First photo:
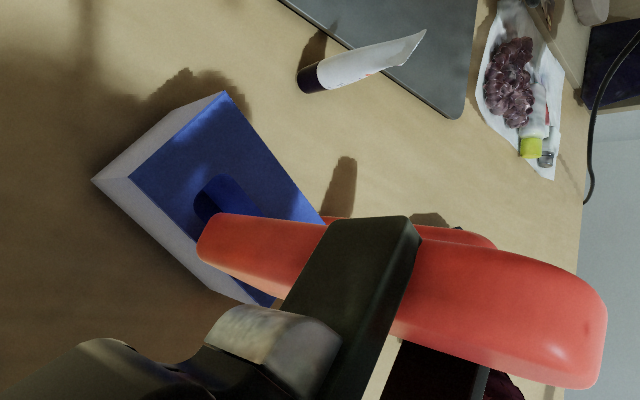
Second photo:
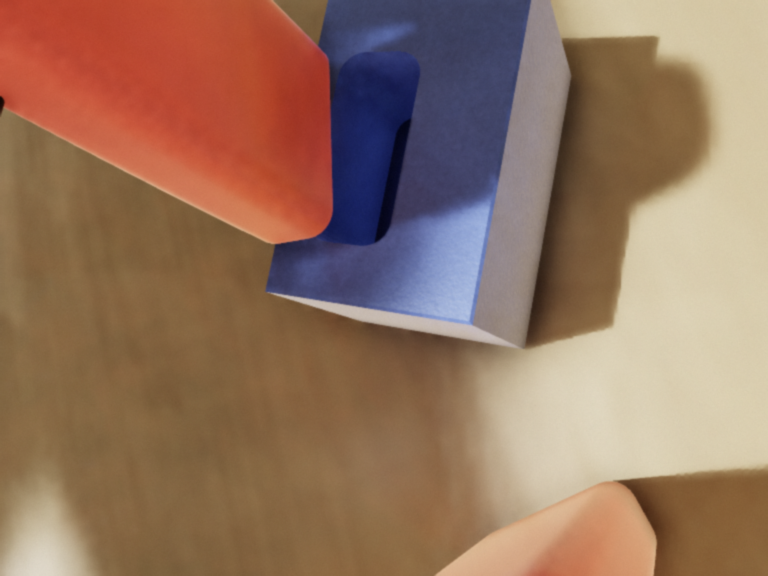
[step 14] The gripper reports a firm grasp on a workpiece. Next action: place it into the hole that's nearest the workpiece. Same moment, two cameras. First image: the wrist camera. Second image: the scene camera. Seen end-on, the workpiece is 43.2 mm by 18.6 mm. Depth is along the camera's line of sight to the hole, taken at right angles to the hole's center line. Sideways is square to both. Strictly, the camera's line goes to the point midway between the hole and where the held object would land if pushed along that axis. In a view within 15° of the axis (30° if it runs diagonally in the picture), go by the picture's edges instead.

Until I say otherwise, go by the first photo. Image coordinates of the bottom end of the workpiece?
[249, 256]

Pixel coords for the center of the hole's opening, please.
[242, 225]

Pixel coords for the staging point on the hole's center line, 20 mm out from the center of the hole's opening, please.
[270, 229]

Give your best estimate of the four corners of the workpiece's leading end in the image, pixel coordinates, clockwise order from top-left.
[215, 206], [297, 257], [279, 299], [189, 254]

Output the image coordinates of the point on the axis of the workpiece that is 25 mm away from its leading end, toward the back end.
[289, 265]

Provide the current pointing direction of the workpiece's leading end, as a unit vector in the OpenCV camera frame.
[-0.66, -0.01, 0.75]

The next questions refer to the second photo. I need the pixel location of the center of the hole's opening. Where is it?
[363, 146]

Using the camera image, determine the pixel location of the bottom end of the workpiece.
[293, 145]

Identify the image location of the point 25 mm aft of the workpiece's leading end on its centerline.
[222, 91]

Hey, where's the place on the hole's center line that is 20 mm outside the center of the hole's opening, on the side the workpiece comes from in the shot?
[321, 108]

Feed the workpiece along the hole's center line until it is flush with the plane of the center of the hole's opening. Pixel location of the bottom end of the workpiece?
[319, 163]

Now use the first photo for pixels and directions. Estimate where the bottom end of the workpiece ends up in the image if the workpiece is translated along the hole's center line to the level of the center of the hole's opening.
[233, 252]

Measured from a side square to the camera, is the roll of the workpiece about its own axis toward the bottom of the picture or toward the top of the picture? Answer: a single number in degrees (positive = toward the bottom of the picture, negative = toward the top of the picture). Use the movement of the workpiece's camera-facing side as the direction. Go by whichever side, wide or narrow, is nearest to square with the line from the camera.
-13

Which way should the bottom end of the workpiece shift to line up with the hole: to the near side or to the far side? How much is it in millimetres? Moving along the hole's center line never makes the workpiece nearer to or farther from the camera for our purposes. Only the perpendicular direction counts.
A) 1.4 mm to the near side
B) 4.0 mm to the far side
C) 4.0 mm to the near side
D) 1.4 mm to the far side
D

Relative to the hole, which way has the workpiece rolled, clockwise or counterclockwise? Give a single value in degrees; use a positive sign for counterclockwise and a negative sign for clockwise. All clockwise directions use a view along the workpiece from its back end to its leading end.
15

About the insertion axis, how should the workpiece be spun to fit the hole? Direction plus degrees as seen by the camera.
CW 15°

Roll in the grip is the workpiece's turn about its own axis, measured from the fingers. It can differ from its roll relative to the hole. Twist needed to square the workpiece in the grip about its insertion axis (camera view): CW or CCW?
CW

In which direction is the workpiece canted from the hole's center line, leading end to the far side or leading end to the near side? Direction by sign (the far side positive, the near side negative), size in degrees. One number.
1

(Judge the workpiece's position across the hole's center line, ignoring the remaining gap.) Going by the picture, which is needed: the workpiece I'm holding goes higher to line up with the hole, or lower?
higher

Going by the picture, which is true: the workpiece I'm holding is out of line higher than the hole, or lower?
lower
